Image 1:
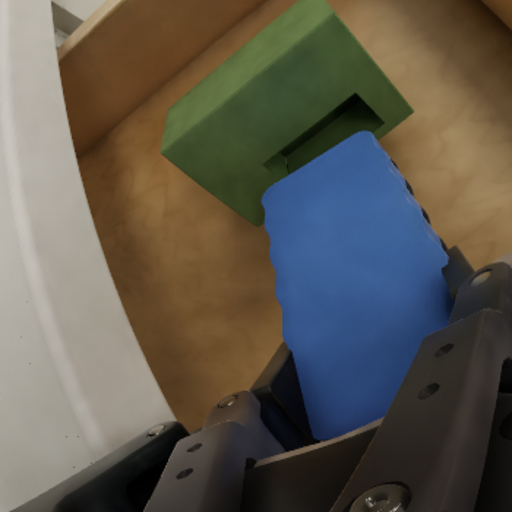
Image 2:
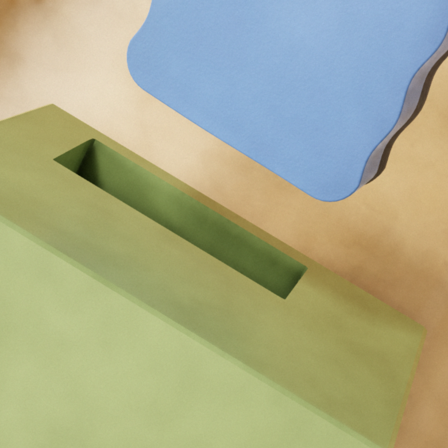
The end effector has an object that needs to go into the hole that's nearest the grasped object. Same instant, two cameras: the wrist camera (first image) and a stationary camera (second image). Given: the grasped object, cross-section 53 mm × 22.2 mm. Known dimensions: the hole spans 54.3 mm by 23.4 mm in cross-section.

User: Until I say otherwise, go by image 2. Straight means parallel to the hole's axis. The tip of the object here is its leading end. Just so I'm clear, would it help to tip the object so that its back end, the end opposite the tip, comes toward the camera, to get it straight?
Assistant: No
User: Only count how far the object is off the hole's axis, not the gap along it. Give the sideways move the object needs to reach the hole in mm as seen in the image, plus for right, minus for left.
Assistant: -3 mm
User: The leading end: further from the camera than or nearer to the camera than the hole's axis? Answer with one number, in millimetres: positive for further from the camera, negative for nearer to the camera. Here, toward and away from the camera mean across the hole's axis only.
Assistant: -2
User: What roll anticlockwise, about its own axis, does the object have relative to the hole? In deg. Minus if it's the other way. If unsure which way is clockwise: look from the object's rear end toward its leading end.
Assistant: -6
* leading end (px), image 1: x=327, y=175
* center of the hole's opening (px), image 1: x=323, y=144
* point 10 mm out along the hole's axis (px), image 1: x=329, y=157
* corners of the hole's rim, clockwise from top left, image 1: x=261, y=164, x=356, y=91, x=385, y=123, x=294, y=191
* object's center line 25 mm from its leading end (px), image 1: x=341, y=215
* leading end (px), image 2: x=242, y=135
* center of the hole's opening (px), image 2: x=183, y=214
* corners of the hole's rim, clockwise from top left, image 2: x=49, y=157, x=93, y=137, x=308, y=267, x=285, y=300
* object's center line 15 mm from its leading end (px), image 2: x=278, y=69
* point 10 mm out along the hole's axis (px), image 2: x=205, y=173
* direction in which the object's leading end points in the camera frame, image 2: [-0.46, 0.80, 0.39]
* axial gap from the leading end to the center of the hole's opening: 21 mm
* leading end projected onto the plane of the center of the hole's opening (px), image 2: x=195, y=224
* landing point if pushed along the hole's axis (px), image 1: x=316, y=146
